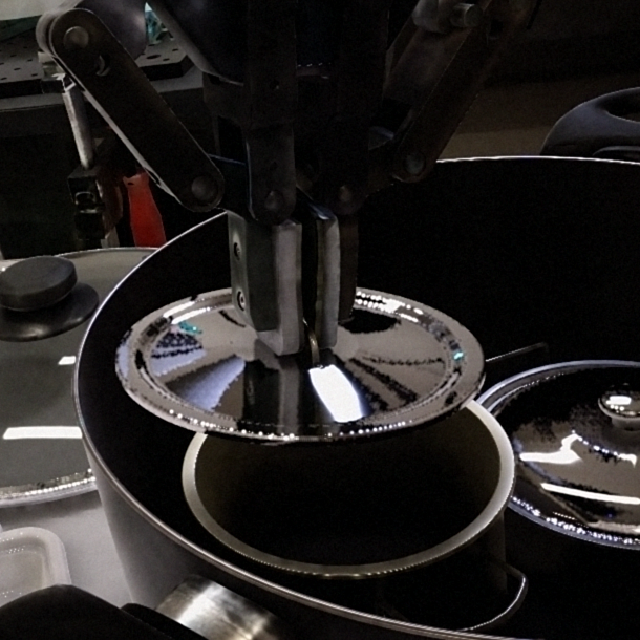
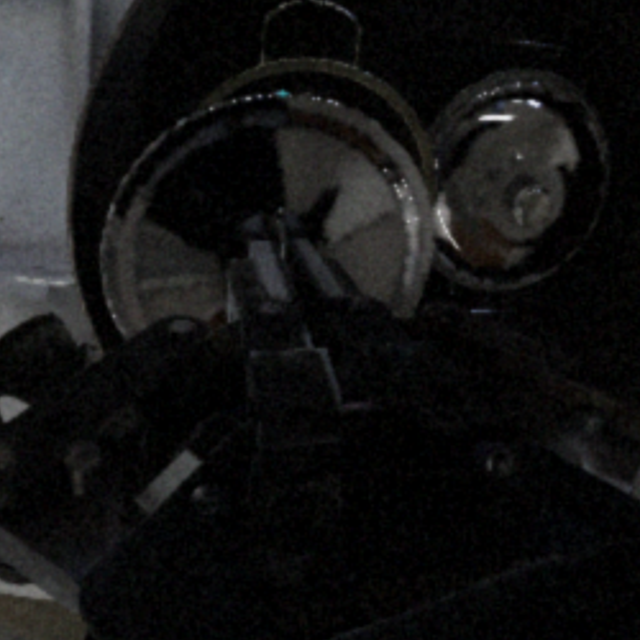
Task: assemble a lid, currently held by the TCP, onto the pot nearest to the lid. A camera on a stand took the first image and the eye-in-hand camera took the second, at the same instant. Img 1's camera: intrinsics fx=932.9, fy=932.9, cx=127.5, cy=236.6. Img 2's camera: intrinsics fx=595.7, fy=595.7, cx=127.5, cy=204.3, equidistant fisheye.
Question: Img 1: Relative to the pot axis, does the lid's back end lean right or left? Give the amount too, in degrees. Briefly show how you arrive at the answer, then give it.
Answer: Leading end at (294, 355)
10 mm back along its center line: (293, 322)
If it were straight, that would be at (289, 324)
The difference has a component of 4.2 px right
At about 3.67 px/mm, that's 4.2 / 3.67 = 1.1 mm
Its back end leans asin(1.1 / 10) = 6° that way, so its leading end points left
Final answer: right, 6 degrees
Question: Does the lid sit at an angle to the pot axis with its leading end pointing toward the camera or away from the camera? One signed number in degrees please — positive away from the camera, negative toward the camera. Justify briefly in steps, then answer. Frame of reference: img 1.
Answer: If it were straight, the lid would be seen about 58° from end-on
It's seen about 65° from end-on
Its back end leans 65 - 58 = 7° away from the camera, so its leading end points toward the camera
Final answer: -7
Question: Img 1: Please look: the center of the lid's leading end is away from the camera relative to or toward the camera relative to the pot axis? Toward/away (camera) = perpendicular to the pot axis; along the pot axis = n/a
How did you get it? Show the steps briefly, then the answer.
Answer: Img 1: leading end at (294, 355), pot at (340, 455)
Img 2: leading end at (273, 262), pot at (303, 197)
Let g be the gap along the axis, d the offset away from img 1's camera, and s the offset to the right in img 1
s ≈ -9.4 mm
In img 1 it looks 27.9 mm out along the axis: 0.79 g + 0.61 d + 0.01 s = 27.9
In img 2 it looks 17.0 mm out along the axis: 0.39 g - 0.74 d + 0.54 s = 17.0
Solving: g = 41.6 mm, d = -7.9 mm
Final answer: toward
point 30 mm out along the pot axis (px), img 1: (330, 371)
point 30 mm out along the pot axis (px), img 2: (310, 235)
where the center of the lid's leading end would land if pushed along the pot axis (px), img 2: (270, 205)
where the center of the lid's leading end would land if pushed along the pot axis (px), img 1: (311, 474)
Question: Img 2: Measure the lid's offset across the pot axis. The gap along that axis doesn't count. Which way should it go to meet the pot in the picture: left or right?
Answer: Right
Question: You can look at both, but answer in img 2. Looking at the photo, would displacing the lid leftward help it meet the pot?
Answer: No
